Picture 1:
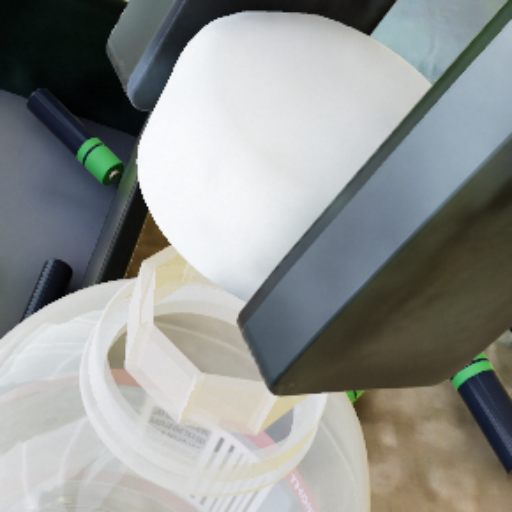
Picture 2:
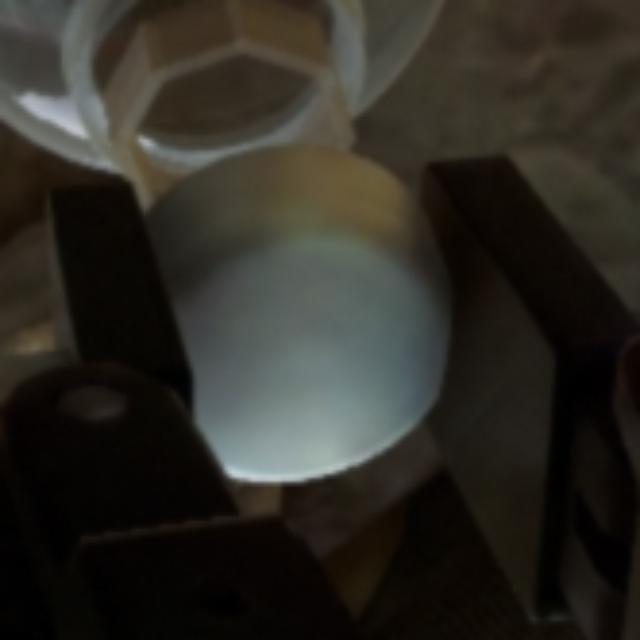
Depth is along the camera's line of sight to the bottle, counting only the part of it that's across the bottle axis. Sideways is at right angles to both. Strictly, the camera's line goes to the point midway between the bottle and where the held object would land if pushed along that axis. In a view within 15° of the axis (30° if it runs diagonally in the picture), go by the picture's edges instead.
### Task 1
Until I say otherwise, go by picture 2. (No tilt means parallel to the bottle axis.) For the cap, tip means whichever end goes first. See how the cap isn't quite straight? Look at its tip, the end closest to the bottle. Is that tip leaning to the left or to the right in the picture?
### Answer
Left
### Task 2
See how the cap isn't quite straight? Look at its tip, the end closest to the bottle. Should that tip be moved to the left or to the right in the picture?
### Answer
Right
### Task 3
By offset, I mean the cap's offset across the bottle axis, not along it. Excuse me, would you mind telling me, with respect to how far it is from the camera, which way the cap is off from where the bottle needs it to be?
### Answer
Too far from the camera
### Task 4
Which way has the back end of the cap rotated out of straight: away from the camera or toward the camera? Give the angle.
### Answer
Toward the camera, 7°
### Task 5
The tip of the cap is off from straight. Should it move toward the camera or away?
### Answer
toward
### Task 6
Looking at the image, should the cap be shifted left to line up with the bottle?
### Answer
Yes
